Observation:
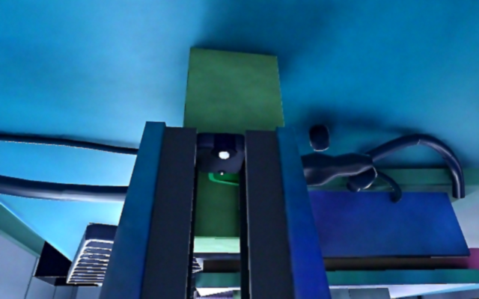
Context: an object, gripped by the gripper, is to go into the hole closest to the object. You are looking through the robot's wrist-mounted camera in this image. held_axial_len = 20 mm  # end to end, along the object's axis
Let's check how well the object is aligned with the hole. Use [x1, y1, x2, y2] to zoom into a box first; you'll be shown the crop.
[140, 20, 310, 190]
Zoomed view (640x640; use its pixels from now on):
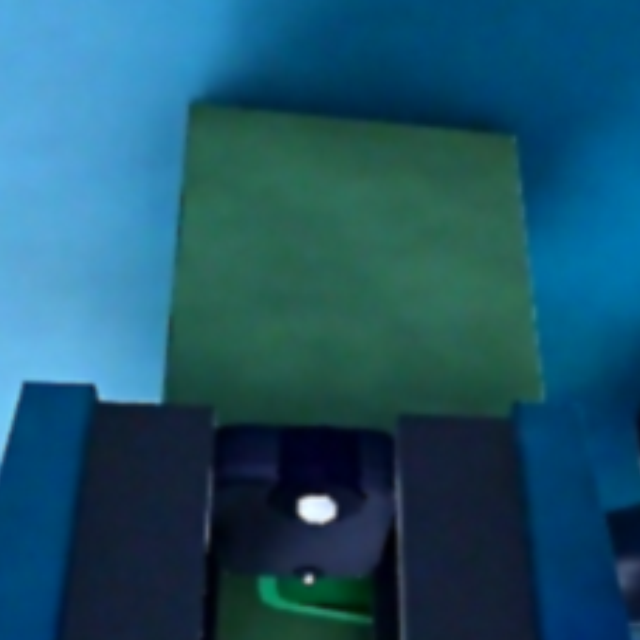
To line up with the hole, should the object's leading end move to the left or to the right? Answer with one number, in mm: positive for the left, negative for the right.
-6.0
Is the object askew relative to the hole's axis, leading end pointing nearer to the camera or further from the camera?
further
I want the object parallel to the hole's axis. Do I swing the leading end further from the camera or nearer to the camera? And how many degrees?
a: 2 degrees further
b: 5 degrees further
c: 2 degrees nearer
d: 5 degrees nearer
d
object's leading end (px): (295, 559)
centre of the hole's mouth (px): (366, 581)
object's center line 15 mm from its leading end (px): (304, 477)
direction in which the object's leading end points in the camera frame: [-0.10, 0.42, 0.90]
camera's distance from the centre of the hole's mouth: 9.3 cm
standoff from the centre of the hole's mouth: 2.6 mm
